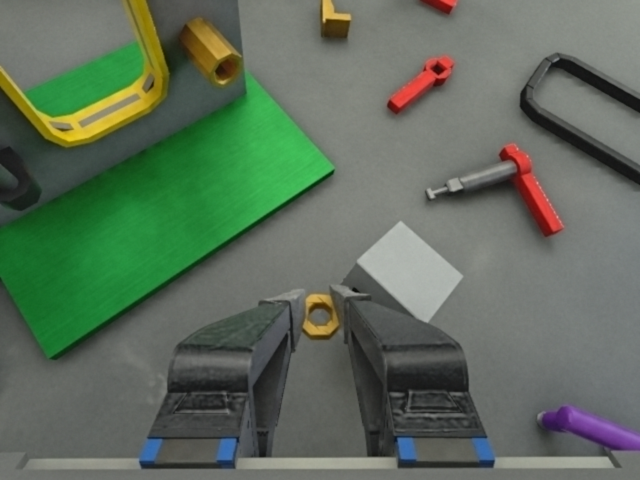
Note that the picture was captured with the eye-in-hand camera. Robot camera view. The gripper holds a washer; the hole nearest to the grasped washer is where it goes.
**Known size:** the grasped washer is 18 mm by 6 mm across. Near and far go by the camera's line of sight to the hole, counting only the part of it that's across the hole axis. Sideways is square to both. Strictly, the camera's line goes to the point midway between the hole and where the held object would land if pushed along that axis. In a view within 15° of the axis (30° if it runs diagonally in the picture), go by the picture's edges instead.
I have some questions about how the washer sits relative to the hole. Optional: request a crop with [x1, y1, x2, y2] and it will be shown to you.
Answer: [300, 230, 440, 370]
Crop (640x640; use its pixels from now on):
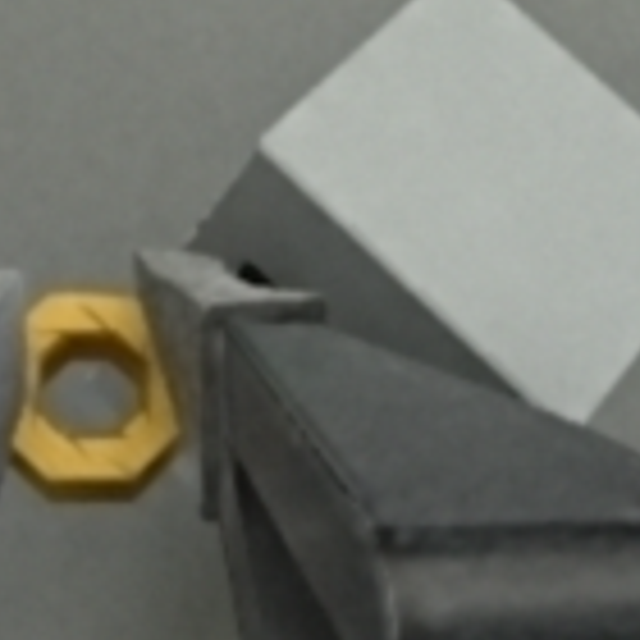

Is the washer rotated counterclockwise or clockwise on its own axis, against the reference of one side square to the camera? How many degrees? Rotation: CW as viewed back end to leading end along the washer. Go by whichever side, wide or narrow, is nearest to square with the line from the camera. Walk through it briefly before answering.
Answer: Across its leading end, its midline runs from x=117, y=295 to x=199, y=367
Square to the camera, that would run from x=119, y=290 to x=197, y=373
So it's rolled about 17° counterclockwise
=> counterclockwise, 17°

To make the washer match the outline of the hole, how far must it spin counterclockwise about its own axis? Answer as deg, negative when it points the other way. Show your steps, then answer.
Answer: Across its leading end, its midline runs from x=117, y=295 to x=199, y=367
Matched to the hole, that would run from x=118, y=291 to x=198, y=372
So it's rolled about 12° counterclockwise
=> -12

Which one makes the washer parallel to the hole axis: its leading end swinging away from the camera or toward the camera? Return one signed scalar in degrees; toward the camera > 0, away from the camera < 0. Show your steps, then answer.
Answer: If it were straight, the washer would be seen about 58° from end-on
It's seen about 71° from end-on
Its back end leans 71 - 58 = 13° away from the camera, so its leading end points toward the camera
=> -13

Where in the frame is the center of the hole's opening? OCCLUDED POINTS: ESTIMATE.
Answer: x=305, y=345

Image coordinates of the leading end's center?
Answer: x=158, y=331

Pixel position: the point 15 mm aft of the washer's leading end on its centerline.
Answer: x=43, y=441

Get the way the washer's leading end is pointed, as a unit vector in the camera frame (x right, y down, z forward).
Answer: [0.70, -0.60, 0.39]

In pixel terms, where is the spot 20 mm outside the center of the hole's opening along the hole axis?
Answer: x=177, y=479

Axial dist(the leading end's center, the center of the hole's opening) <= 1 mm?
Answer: no

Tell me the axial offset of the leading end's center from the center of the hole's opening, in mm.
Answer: 10.5 mm

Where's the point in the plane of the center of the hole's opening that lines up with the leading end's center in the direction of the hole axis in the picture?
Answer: x=225, y=267
